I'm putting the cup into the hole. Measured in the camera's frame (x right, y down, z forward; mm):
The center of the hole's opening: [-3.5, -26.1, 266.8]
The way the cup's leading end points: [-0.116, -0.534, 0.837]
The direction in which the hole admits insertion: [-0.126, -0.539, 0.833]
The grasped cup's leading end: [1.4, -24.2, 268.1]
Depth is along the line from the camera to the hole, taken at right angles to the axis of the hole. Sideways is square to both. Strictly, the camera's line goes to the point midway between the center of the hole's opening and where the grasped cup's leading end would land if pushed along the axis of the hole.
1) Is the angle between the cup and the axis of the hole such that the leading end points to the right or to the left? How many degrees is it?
0°
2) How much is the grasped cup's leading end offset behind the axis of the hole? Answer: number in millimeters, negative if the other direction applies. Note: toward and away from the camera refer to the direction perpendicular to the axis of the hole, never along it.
3.4
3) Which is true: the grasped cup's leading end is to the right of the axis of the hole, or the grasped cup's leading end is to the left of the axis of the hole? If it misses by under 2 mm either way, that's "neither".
right
